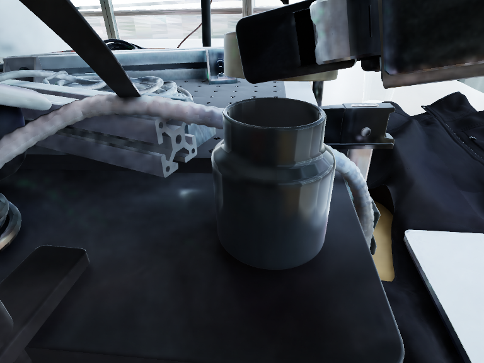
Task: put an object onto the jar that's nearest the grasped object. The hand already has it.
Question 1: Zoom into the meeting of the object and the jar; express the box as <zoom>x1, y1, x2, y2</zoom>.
<zoom>170, 0, 390, 220</zoom>
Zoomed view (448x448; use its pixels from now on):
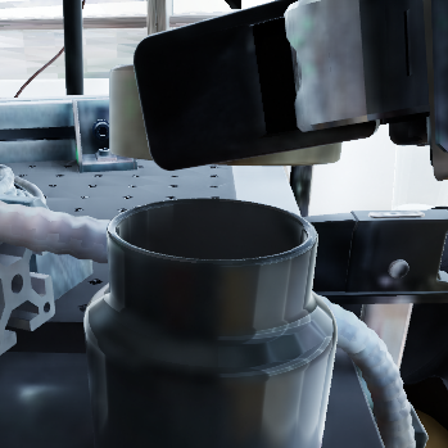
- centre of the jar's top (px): [209, 224]
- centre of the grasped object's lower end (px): [221, 156]
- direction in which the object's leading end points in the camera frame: [-0.02, 0.92, 0.39]
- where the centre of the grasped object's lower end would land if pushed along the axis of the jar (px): [219, 217]
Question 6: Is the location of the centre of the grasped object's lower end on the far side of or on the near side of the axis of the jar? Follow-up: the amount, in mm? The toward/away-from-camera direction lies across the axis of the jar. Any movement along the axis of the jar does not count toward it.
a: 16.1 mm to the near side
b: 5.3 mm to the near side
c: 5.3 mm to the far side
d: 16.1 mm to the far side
c
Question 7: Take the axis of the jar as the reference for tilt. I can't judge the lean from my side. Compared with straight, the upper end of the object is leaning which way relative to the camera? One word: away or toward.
away
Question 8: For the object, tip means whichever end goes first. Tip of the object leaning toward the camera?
Yes
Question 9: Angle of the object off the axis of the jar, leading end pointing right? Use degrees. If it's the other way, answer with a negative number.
-2
